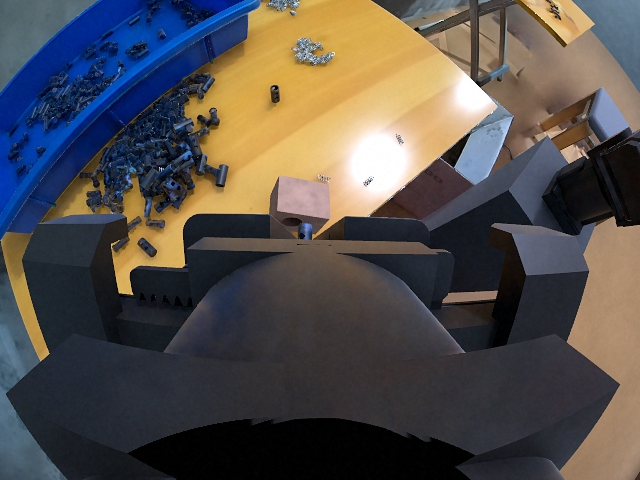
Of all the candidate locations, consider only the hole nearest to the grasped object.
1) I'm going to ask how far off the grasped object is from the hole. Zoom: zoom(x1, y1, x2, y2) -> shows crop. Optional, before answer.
zoom(260, 170, 360, 270)
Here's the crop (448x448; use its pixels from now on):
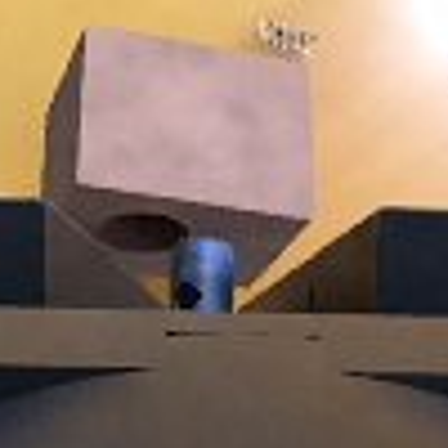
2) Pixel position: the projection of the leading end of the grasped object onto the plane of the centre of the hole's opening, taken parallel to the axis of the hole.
(202, 232)
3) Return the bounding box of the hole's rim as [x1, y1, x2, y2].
[97, 212, 188, 253]
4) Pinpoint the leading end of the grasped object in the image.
(202, 248)
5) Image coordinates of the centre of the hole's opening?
(142, 233)
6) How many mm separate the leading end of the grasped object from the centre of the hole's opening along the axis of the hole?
2.3 mm
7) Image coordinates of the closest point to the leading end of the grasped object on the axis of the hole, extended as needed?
(142, 249)
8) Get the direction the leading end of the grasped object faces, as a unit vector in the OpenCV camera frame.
[0.00, -0.96, 0.27]
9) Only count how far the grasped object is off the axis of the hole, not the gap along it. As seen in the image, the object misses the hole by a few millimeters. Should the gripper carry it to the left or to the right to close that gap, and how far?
To the left, 7.6 mm
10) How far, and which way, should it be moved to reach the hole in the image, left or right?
7.6 mm left
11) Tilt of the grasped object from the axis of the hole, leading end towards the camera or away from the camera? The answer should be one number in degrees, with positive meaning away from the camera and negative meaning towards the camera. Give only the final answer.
-7
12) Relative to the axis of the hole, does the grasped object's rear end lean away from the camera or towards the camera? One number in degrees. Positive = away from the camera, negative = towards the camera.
7
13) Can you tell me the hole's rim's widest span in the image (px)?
91 px
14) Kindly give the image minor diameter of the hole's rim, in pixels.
40 px
